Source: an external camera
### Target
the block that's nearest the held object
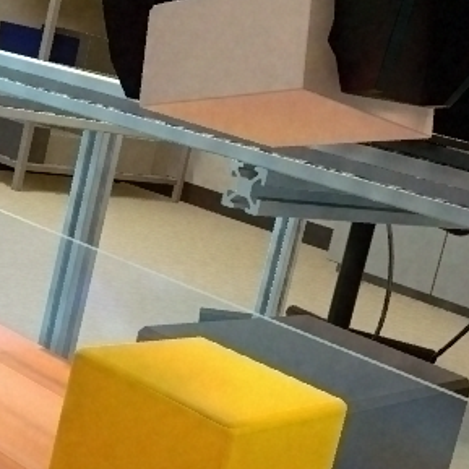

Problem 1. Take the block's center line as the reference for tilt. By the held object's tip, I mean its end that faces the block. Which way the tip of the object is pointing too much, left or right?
It points too much to the right.
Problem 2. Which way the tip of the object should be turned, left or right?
It should be turned to the left.
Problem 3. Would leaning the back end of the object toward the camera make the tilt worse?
No
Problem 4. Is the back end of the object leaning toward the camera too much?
No
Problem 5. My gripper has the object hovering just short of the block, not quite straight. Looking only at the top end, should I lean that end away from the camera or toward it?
Toward the camera.
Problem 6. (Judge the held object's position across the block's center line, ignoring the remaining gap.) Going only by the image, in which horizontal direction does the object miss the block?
Rightward
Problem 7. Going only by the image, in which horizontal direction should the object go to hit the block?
Leftward
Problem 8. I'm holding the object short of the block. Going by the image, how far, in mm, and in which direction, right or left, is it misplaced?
1 mm, right
